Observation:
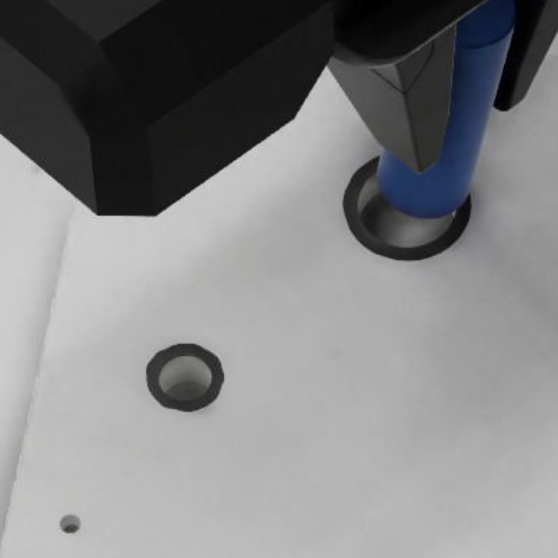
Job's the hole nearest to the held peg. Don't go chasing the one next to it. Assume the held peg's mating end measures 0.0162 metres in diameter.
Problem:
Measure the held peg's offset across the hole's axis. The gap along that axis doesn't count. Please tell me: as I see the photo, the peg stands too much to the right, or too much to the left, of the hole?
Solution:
Too much to the right
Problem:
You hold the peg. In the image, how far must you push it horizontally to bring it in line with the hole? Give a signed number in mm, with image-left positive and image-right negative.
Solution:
+2.7 mm
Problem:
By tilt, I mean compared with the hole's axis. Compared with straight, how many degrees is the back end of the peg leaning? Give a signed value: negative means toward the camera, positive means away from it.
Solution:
+3°
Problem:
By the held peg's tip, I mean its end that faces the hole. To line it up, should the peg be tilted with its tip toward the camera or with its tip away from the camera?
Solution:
Tilt it 3° with its tip away from the camera.
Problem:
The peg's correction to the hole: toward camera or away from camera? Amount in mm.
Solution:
Toward camera, 3.4 mm.
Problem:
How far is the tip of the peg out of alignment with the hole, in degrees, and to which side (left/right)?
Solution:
7 degrees, left
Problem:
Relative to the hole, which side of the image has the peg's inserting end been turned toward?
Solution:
Left
